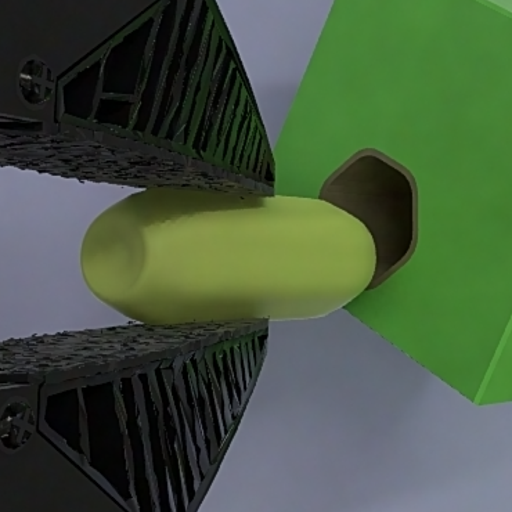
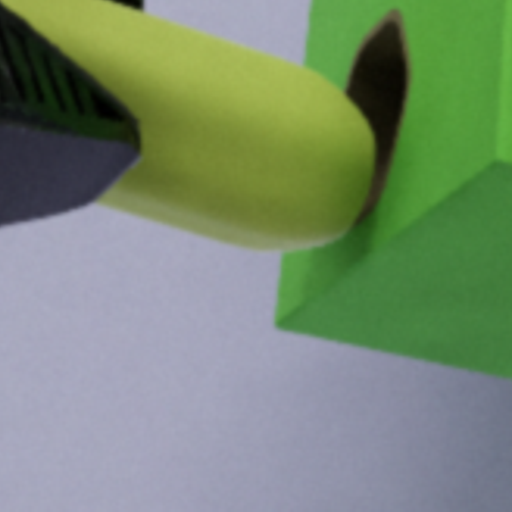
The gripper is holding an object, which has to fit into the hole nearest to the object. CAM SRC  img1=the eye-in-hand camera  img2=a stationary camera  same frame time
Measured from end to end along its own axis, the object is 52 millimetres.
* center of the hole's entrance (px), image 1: (366, 218)
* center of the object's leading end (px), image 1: (346, 258)
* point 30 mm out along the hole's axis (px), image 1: (234, 209)
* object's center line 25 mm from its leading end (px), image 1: (249, 257)
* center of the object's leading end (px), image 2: (349, 182)
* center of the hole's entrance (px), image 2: (367, 121)
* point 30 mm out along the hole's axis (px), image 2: (110, 60)
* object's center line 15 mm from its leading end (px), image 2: (225, 142)
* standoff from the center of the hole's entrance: 2 mm
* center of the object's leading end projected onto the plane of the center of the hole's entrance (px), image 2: (363, 185)
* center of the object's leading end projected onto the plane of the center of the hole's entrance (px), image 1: (352, 258)
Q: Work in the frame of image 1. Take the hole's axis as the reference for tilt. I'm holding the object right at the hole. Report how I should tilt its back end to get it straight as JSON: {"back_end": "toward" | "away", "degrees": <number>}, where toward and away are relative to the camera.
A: {"back_end": "away", "degrees": 7}
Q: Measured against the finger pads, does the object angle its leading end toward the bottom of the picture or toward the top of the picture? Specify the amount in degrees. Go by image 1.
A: 0°
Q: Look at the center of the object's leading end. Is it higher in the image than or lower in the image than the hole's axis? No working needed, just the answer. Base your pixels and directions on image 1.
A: lower
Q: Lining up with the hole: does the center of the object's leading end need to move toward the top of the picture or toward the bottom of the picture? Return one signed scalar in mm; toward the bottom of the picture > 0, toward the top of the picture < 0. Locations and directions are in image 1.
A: -7
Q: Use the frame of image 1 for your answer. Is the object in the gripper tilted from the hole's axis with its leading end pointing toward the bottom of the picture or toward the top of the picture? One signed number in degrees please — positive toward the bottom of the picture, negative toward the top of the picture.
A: 0
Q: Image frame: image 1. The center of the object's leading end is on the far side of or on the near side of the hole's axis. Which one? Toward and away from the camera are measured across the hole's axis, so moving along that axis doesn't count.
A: far side
